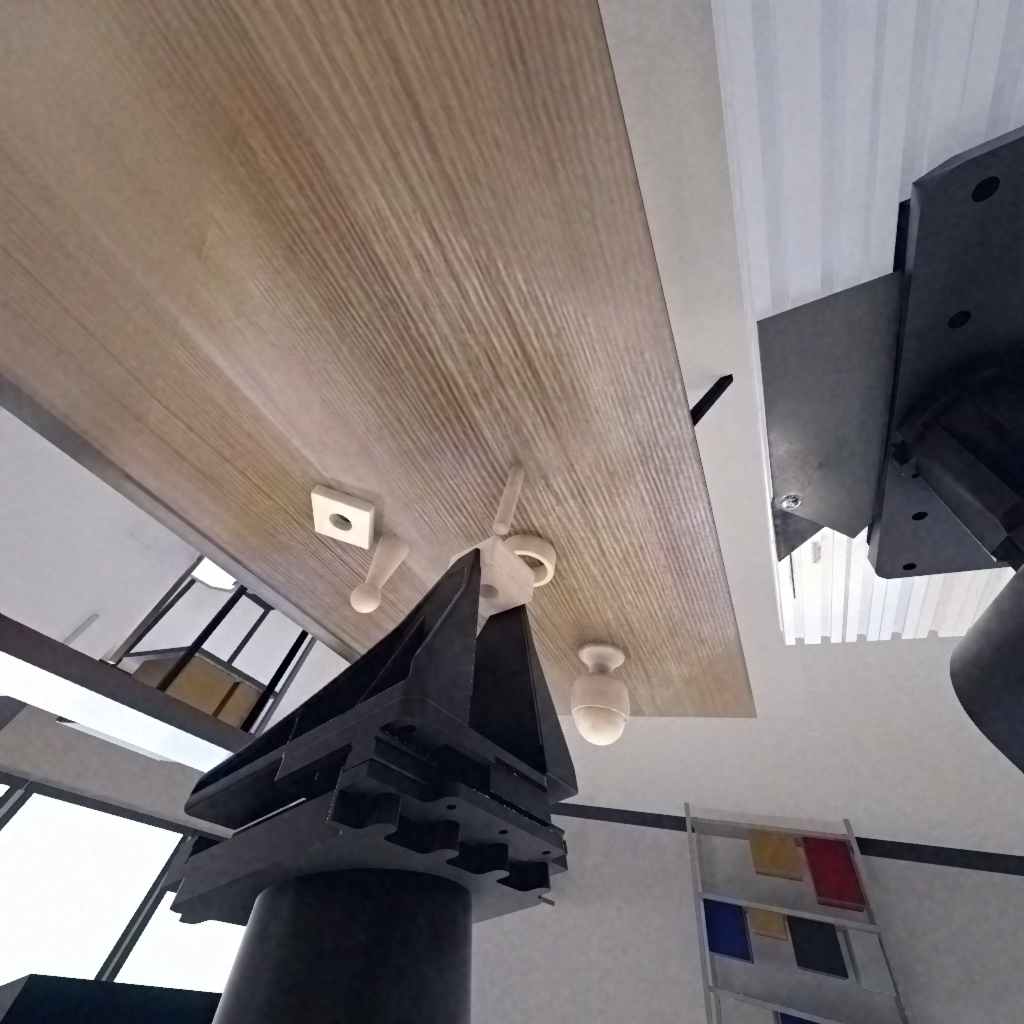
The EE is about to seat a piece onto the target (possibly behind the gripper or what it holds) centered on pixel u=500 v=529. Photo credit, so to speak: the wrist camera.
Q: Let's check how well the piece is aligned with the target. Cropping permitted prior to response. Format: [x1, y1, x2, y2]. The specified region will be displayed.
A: [410, 470, 550, 610]
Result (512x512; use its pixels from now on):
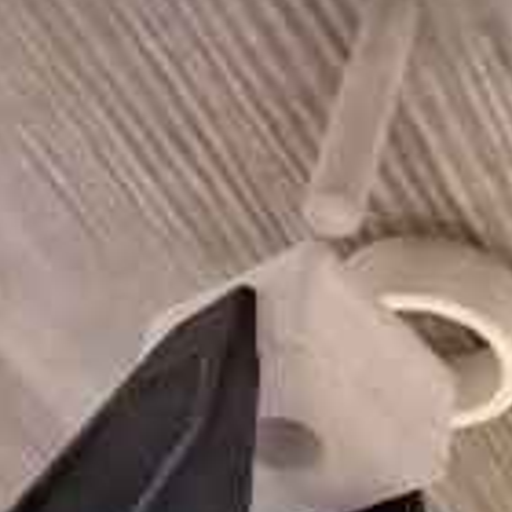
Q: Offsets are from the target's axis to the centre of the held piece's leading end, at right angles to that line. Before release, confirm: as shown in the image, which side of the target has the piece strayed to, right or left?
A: Right
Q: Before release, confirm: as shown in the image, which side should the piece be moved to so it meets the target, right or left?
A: Left
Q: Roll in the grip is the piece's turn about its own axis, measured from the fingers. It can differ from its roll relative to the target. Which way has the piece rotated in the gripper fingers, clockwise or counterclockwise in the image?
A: Counterclockwise
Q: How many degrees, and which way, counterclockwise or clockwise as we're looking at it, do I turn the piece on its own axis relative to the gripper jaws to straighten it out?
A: 2 degrees clockwise
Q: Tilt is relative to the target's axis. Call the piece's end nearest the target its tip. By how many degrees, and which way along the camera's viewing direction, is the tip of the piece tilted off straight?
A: 3° away from the camera
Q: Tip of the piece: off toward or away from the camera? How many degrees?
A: Away, 3°
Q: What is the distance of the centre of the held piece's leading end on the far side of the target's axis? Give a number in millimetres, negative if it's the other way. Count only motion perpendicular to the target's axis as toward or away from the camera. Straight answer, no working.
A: -2.3
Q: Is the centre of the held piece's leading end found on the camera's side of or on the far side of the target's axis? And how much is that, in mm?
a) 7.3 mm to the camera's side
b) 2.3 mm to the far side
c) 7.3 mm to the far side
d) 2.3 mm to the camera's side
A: d
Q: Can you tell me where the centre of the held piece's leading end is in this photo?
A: (306, 349)
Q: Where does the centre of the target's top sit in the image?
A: (331, 217)
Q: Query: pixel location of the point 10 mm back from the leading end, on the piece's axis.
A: (292, 410)
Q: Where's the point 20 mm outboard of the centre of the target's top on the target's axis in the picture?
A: (299, 325)
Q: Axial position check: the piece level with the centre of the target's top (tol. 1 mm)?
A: no
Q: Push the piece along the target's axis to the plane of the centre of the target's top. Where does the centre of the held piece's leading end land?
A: (345, 210)
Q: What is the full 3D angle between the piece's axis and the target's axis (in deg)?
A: 4
